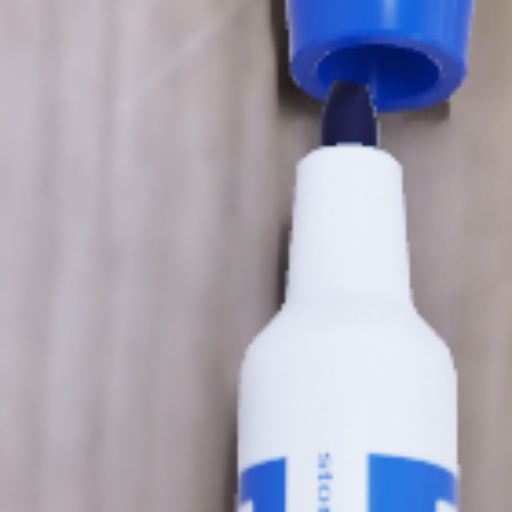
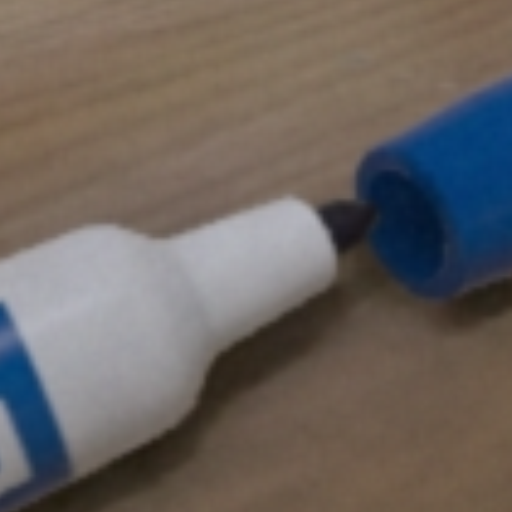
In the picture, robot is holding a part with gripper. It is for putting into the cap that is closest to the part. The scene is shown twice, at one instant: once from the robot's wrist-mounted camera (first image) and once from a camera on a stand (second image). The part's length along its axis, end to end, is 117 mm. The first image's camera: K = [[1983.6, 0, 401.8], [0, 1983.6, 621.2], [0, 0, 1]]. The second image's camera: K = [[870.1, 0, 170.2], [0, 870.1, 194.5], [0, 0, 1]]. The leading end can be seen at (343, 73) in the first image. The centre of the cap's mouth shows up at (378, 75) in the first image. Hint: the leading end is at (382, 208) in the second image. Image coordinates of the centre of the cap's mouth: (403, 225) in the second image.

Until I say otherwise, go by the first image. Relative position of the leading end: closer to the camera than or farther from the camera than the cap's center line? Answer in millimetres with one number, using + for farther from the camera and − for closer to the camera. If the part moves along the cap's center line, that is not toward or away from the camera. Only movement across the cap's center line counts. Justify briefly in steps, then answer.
The first image: leading end at (343, 73), cap at (378, 75)
The second image: leading end at (382, 208), cap at (403, 225)
Let g be the gap along the axis, d the offset away from the first image's camera, and s the offset to the right in the first image
s ≈ -3.0 mm
In the first image it looks -0.1 mm out along the axis: 0.9 g + 0.44 d = -0.1
In the second image it looks -2.2 mm across the axis (down is positive): 0.72 d + 0.7 s = -2.2
Solving: g = 0.0 mm, d = -0.1 mm
Final answer: -0.1
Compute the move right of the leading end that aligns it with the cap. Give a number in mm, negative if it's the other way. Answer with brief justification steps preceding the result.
Leading end at (343, 73), cap at (378, 75)
Gap along the axis ≈ 0.0 mm
Pushed straight in, it lands at (343, 73)
Its miss has a component of 35.0 px left
Scale that way ≈ 11.6 px/mm
Offset = 35.0 / 11.6 = 3.0 mm
Final answer: +3.0
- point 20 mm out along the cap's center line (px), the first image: (372, 295)
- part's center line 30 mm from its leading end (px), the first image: (341, 409)
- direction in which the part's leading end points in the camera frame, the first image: [0.00, -0.98, 0.18]
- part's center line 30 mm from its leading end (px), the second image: (94, 343)
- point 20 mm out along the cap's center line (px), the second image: (213, 310)
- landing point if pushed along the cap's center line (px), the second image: (382, 208)
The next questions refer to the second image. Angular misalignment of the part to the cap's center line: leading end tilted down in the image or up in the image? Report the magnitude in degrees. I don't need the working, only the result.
up, 1°
